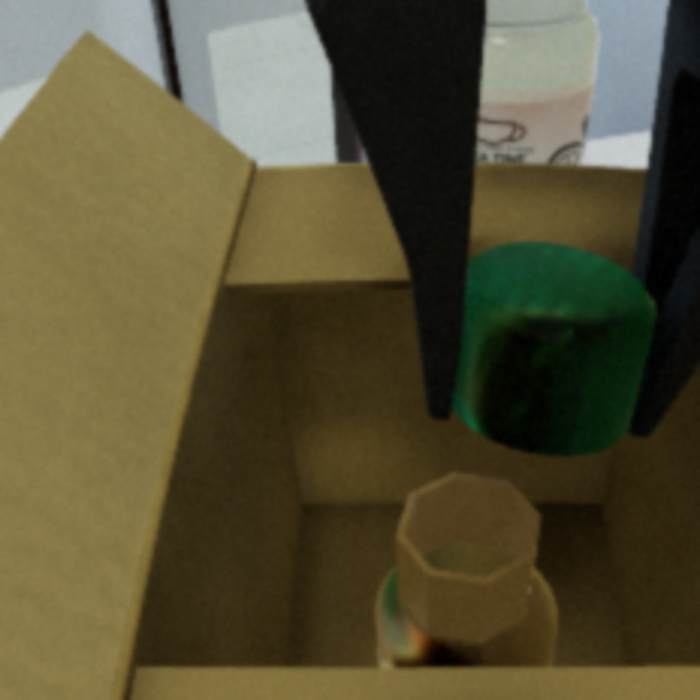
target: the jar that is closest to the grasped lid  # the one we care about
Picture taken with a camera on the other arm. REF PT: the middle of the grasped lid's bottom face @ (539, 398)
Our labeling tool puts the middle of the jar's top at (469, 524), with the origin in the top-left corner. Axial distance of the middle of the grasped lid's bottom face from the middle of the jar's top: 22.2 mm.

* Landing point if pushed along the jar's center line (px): (529, 486)
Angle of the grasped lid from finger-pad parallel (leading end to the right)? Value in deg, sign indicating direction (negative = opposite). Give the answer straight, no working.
0
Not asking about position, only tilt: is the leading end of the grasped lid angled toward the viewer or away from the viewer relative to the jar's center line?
Toward
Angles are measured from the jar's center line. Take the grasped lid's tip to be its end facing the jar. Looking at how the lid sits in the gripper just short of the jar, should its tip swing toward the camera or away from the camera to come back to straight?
Its tip should swing 7° away from the camera.
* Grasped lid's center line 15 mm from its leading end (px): (554, 324)
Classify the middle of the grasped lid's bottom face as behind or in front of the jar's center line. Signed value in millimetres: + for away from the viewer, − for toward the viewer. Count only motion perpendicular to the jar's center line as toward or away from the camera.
11
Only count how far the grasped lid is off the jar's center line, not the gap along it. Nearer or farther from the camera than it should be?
farther
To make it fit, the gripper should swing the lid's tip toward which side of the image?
Right
